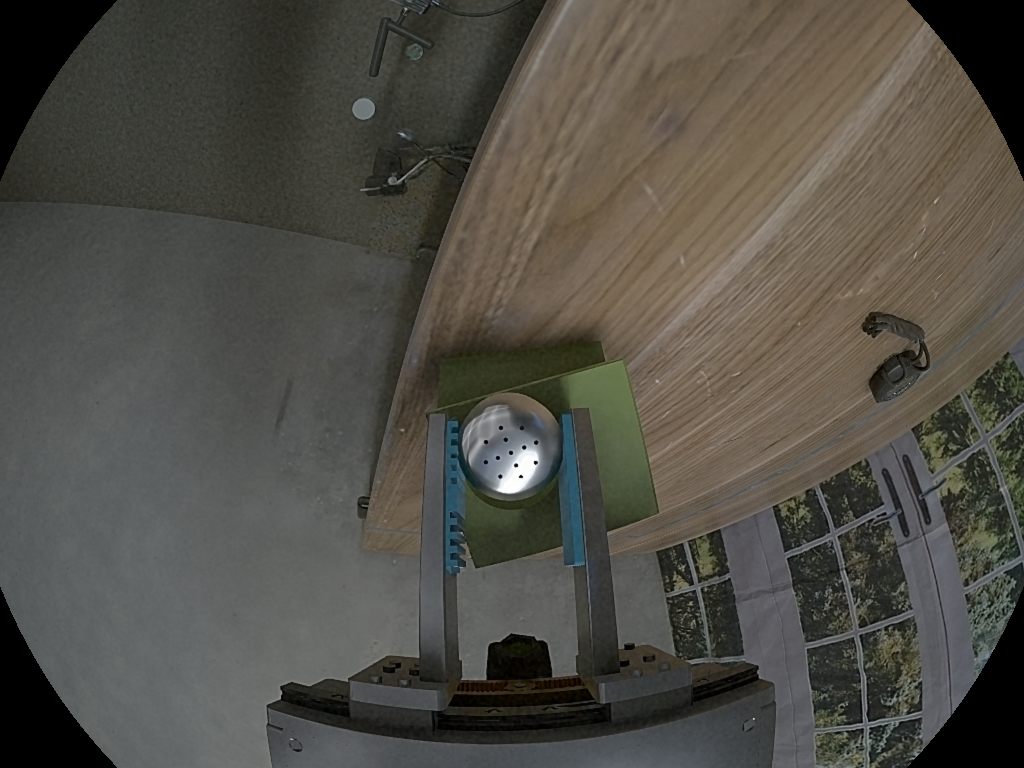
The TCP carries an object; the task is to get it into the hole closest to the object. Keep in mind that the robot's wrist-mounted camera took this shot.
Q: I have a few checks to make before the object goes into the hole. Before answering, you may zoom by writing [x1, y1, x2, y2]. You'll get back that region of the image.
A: [410, 320, 660, 570]
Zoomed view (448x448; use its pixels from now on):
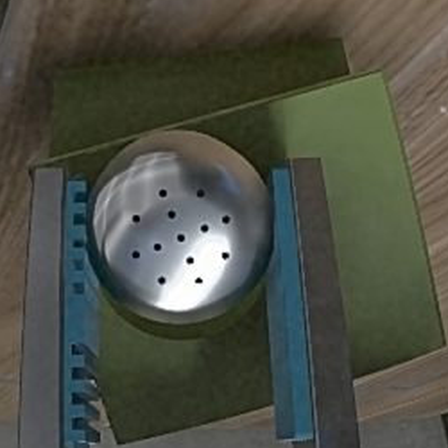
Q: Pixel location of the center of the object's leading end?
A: (177, 215)
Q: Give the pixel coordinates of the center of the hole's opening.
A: (182, 256)
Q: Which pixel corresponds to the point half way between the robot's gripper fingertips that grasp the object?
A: (178, 191)
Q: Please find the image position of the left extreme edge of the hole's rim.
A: (92, 256)
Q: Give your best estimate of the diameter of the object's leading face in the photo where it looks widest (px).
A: 171
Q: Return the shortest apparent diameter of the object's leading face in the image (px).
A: 167
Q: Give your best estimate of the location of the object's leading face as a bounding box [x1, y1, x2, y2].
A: [91, 130, 262, 298]
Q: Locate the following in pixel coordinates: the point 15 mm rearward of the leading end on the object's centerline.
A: (179, 230)
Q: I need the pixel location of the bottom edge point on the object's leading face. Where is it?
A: (177, 298)
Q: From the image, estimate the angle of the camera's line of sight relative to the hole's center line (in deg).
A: 13
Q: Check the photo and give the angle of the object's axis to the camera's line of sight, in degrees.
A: 10
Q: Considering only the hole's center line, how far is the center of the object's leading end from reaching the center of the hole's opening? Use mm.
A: Can't tell exactly when looking along the axis: about 7 to 23 mm. A side view would settle it.
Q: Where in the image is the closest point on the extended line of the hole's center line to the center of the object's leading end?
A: (183, 269)
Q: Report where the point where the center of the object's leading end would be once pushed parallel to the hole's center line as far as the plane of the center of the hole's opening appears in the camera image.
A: (176, 207)
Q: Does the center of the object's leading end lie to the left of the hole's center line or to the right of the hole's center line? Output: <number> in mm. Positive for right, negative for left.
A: -1
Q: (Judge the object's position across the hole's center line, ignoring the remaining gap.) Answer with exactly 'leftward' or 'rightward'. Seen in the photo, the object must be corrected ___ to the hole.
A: rightward
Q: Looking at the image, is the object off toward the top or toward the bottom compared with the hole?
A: It's off toward the top of the image.
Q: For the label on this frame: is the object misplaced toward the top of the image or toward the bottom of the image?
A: Top
